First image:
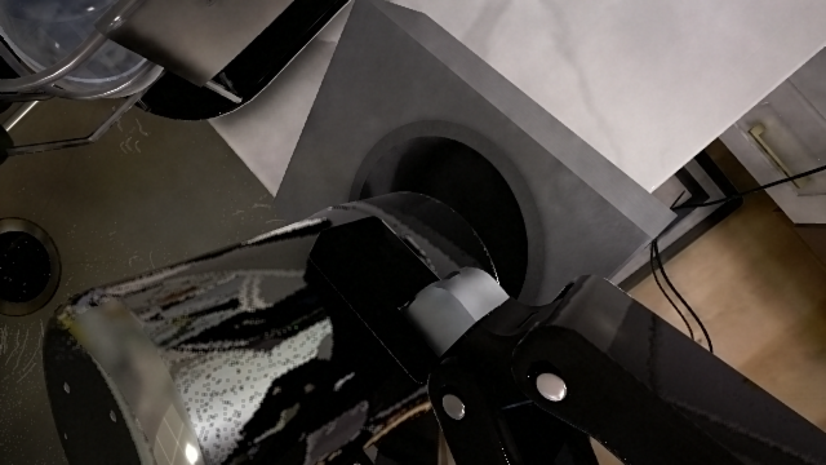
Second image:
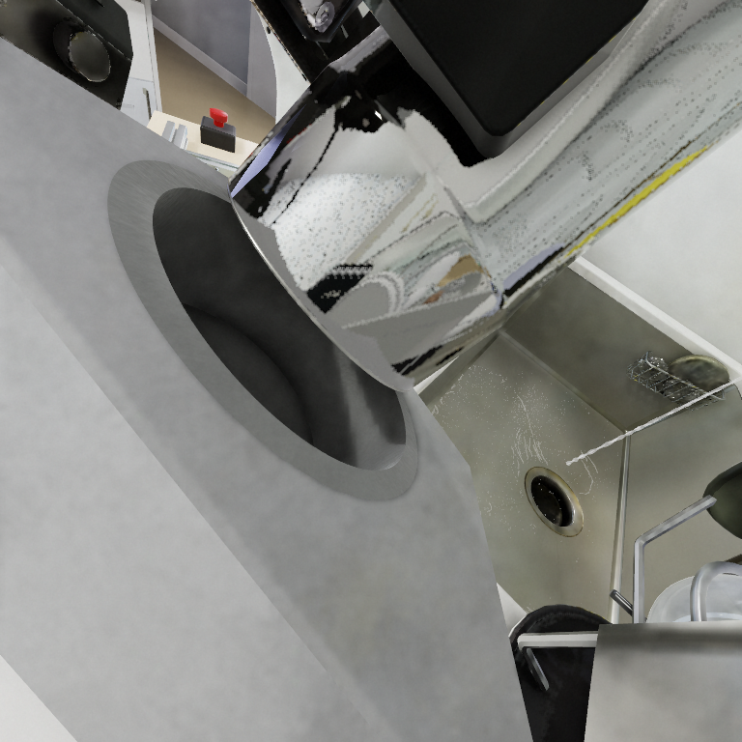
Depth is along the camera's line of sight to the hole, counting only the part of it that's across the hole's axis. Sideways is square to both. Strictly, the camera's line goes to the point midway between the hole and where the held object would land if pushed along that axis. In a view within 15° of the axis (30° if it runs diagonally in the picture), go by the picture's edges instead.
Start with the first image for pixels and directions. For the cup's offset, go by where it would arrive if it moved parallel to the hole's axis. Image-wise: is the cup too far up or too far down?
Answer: Too far down
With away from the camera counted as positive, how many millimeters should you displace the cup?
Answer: -10 mm
